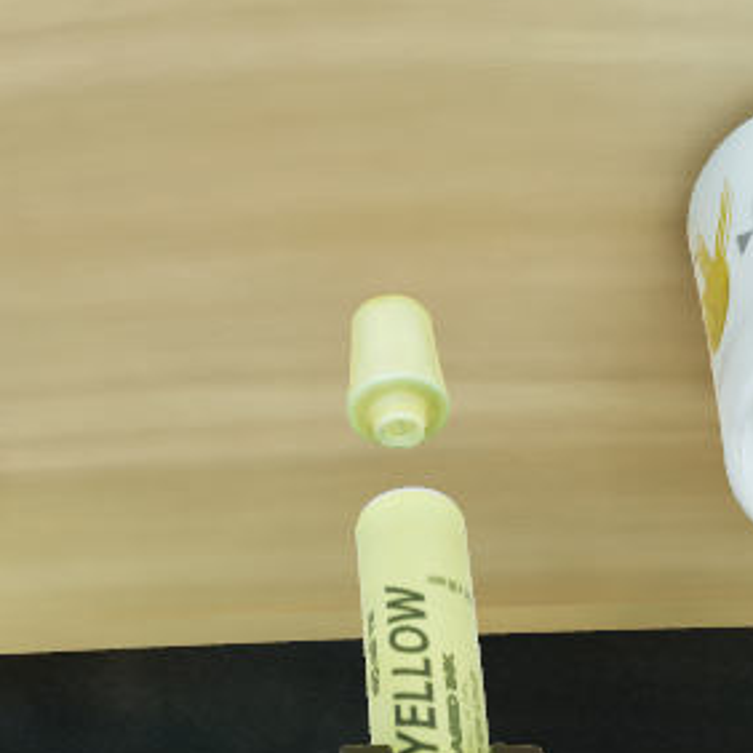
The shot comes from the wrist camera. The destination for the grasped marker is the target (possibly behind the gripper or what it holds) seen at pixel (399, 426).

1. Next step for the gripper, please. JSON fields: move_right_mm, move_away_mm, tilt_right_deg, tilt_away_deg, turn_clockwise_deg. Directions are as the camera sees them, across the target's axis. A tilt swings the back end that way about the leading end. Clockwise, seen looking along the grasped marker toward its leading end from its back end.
{"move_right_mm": -0.5, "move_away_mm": -2.4, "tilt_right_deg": -1, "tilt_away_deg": 1, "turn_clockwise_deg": 0}
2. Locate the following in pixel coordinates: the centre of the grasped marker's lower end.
[409, 522]
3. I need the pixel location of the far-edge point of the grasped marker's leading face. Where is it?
[412, 557]
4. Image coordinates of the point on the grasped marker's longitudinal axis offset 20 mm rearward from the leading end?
[419, 615]
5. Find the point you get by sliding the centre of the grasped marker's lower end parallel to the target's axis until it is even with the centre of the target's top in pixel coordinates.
[403, 435]
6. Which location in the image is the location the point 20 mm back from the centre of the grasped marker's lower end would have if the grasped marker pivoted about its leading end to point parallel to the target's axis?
[416, 617]
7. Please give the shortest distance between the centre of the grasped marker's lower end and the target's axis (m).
0.0025
